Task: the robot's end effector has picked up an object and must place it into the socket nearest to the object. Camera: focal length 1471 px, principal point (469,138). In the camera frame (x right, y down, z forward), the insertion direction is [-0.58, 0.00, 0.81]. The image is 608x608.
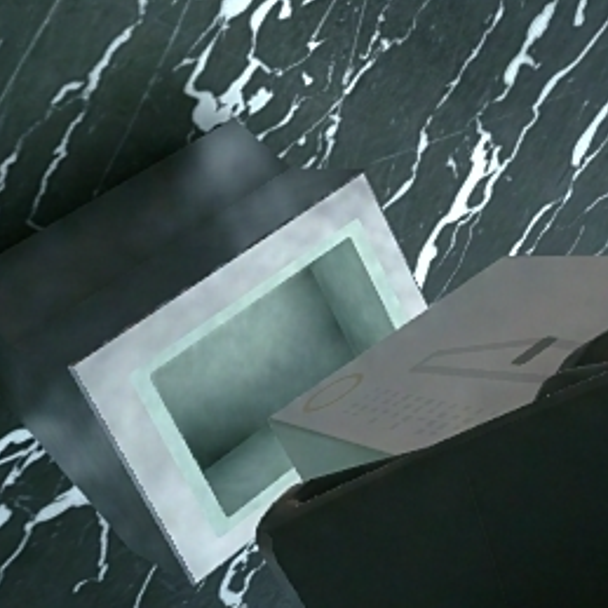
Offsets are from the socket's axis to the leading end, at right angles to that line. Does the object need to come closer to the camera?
No.

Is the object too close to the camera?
Yes.

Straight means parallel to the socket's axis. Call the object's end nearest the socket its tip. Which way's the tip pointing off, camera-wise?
Away from the camera.

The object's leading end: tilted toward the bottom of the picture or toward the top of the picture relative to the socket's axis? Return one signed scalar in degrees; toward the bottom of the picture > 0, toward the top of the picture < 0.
0.8

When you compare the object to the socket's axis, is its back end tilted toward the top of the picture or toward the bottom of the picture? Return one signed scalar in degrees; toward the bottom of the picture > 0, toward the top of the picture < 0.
-0.8
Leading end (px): (435,415)
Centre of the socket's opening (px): (290,373)
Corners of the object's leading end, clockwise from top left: (264,419), (504,254), (589,412), (362,587)
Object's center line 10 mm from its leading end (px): (460,421)
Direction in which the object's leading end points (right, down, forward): [-0.44, 0.07, 0.90]
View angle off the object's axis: 25.5°
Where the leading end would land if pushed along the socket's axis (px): (248,364)
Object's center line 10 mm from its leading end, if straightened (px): (468,424)
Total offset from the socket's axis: 10 mm
